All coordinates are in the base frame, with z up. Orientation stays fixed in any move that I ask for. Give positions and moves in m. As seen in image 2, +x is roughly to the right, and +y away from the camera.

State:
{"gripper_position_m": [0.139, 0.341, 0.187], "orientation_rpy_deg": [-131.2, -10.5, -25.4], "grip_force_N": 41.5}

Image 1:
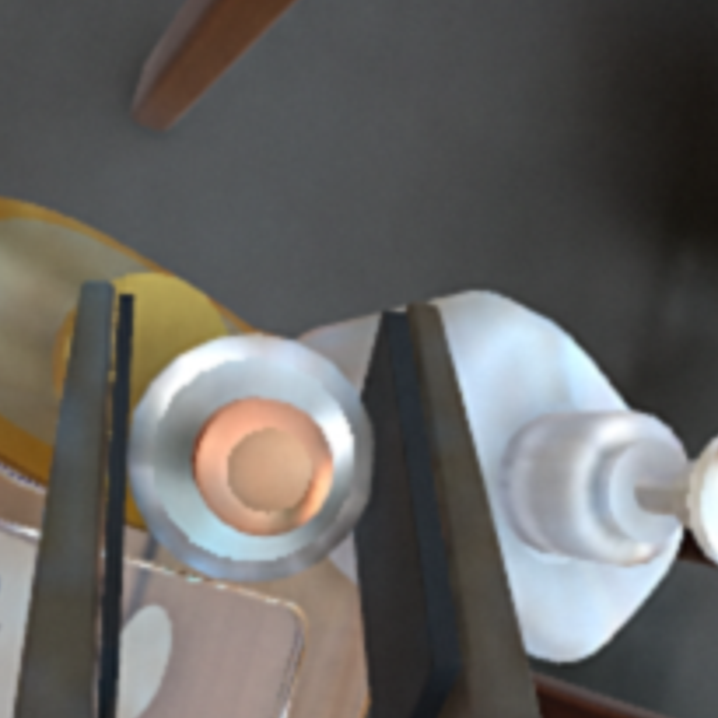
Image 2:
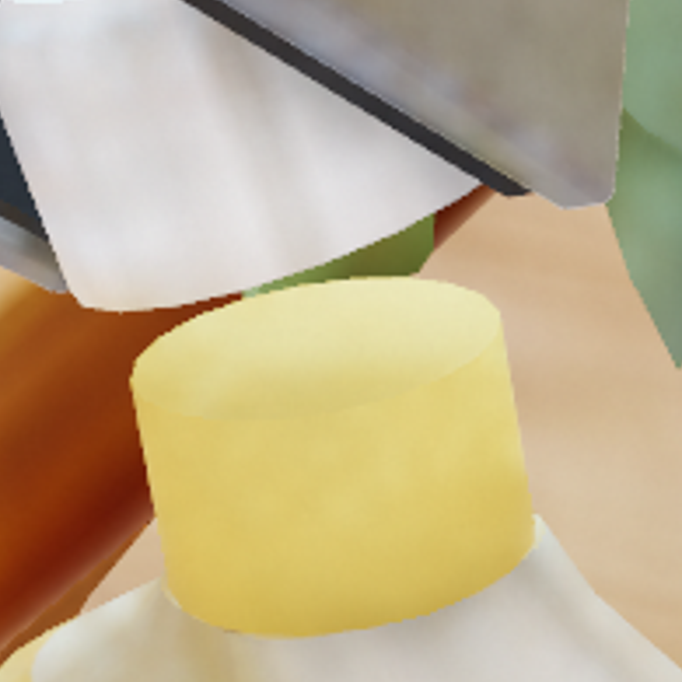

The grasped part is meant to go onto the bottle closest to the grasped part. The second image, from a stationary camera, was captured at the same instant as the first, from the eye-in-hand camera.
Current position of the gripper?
[0.139, 0.341, 0.187]
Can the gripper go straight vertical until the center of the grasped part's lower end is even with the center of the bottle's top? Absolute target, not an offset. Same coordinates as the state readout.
[0.139, 0.341, 0.171]
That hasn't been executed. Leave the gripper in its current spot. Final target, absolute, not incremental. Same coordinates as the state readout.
[0.139, 0.341, 0.187]
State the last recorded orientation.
[-131.2, -10.5, -25.4]
